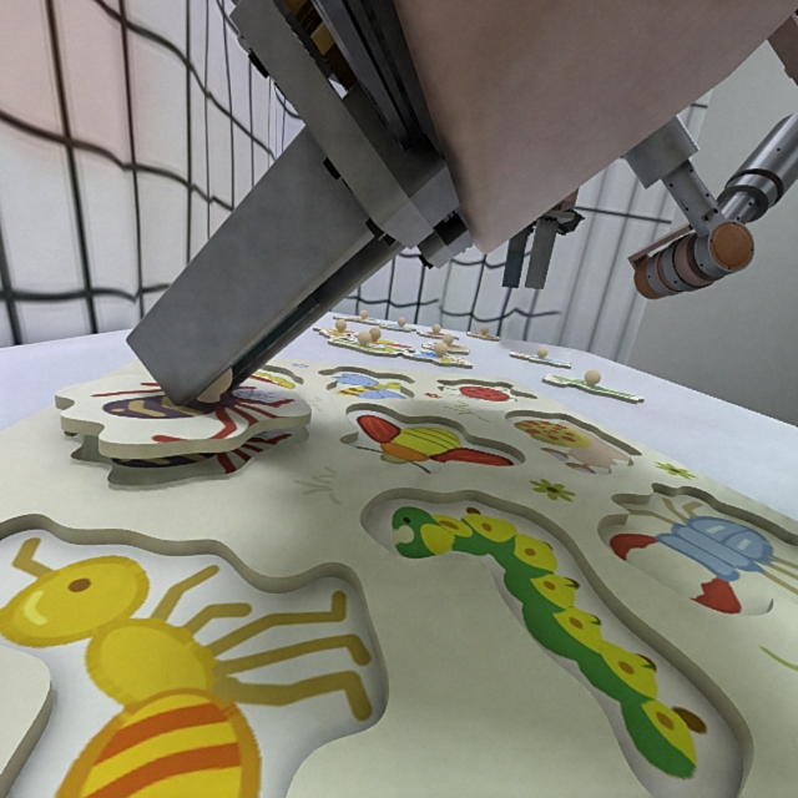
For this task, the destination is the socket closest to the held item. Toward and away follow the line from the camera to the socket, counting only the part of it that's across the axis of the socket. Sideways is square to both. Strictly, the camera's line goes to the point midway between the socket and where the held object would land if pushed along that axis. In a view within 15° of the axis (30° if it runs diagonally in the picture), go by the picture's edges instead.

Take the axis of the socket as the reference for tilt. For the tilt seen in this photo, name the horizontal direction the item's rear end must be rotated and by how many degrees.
Left, 2°

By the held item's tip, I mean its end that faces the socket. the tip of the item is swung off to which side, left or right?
left

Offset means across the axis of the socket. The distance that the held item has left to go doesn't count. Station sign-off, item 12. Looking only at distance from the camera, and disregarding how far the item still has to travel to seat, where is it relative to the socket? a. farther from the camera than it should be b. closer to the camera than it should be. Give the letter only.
b

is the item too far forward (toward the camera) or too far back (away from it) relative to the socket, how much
too far forward, 3.7 mm

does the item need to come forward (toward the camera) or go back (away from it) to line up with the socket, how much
back, 3.7 mm

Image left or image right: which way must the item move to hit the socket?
Image right

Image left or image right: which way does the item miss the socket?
Image left
